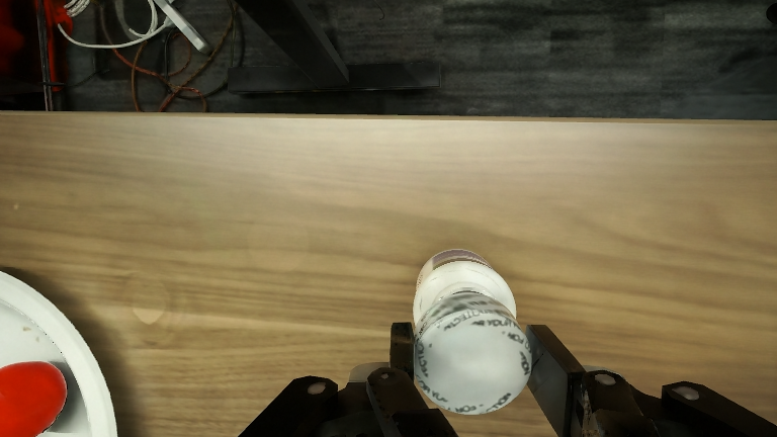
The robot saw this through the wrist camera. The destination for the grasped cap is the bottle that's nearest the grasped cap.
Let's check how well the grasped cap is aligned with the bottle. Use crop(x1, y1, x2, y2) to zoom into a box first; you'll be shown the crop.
crop(330, 237, 530, 437)
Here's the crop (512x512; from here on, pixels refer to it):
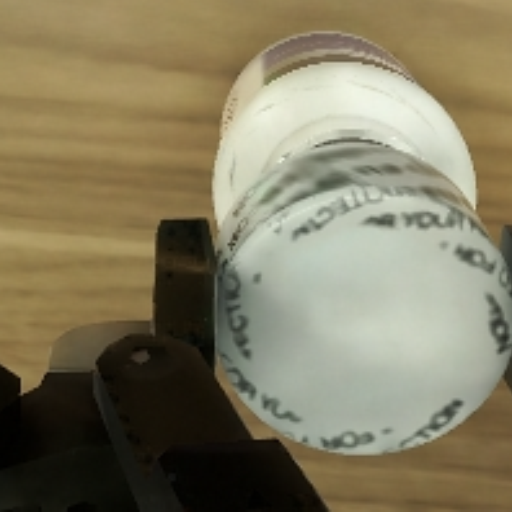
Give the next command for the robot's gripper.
Tilt the grasped cap's back end 13.4° closer to the camera, pivoting on its leading end. Shift the grasped cap 0.0024 m right. Then slide it straight on.
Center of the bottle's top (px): (353, 225)
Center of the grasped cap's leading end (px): (347, 263)
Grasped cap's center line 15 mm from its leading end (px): (365, 320)
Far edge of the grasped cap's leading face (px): (379, 377)
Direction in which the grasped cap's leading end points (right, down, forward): [0.01, -0.25, 0.97]
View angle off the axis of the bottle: 15.5°
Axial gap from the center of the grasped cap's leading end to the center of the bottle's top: 0.0169 m
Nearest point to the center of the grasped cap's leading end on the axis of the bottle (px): (363, 256)
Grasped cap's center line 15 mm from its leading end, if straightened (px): (356, 297)
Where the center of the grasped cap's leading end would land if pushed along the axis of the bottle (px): (339, 231)
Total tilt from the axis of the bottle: 13.4°
